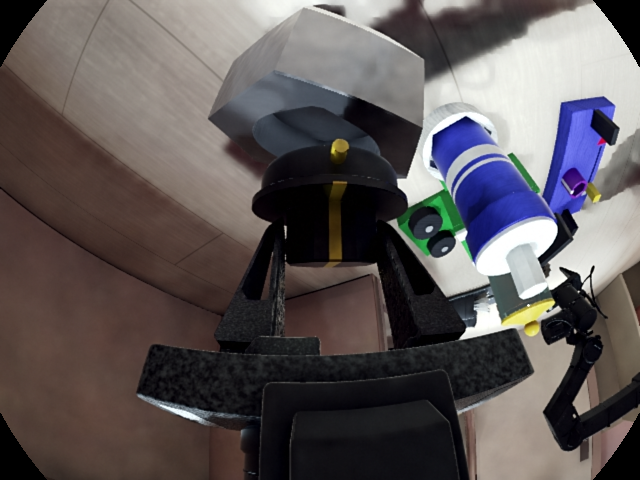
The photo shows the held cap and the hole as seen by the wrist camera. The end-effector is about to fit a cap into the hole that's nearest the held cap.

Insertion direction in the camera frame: [0.20, -0.98, 0.07]
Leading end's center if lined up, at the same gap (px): x=307, y=181
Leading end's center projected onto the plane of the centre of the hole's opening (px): x=337, y=138
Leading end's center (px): x=329, y=176

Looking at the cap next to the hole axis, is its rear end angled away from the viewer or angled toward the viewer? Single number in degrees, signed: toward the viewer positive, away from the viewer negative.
6

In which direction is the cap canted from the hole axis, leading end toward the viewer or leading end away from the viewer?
Away
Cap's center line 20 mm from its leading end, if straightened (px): x=321, y=213
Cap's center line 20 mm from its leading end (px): x=330, y=213
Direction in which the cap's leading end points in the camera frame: [0.00, -0.99, 0.16]

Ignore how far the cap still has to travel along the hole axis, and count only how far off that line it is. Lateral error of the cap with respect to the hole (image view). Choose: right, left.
Right

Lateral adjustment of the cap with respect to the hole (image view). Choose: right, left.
Left

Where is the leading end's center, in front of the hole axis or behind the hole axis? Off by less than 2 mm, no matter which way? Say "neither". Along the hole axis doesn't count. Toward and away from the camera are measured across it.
In front

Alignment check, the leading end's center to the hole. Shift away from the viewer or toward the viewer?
Away
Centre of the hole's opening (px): x=315, y=146
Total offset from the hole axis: 21 mm
